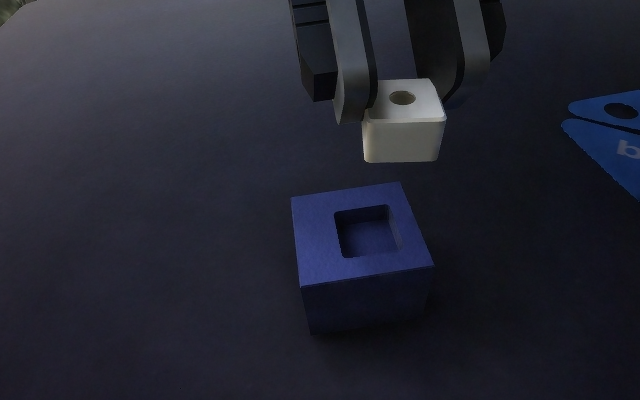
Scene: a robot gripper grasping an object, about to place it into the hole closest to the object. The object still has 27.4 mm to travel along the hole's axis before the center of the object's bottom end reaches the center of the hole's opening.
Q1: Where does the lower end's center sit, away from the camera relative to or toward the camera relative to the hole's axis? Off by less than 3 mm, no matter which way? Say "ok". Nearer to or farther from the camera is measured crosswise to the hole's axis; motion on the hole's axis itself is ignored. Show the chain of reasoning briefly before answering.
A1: Lower end at [397, 141], hole at [367, 229]
Gap along the axis ≈ 27.4 mm
Pushed straight in, it lands at [390, 214]
Its miss has a component of 16.2 px away from the camera
Scale that way ≈ 2.61 px/mm
Offset = 16.2 / 2.61 = 6.2 mm
Answer: away
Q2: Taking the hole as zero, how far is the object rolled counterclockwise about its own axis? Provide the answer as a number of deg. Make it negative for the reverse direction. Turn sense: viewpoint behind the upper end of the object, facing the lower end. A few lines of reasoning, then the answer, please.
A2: Across its lower end, its midline runs from [362, 142] to [431, 140]
Matched to the hole, that would run from [363, 145] to [430, 136]
So it's rolled about 9° clockwise
Answer: -9
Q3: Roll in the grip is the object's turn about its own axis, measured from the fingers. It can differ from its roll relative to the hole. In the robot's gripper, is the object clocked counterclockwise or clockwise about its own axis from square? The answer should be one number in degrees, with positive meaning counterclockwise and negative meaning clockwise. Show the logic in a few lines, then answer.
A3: Across its lower end, its midline runs from [362, 142] to [431, 140]
Square in the fingers, that would run from [363, 145] to [430, 136]
So it's rolled about 9° clockwise
Answer: -9
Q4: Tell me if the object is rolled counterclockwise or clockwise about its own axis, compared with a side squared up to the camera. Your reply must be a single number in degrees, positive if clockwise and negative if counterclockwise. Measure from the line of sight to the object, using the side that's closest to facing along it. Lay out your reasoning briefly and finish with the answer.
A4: Across its lower end, its midline runs from [362, 142] to [431, 140]
Square to the camera, that would run from [363, 138] to [432, 144]
So it's rolled about 11° counterclockwise
Answer: -11
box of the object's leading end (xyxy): [361, 119, 438, 164]
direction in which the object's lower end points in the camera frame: [0.06, 0.67, 0.74]
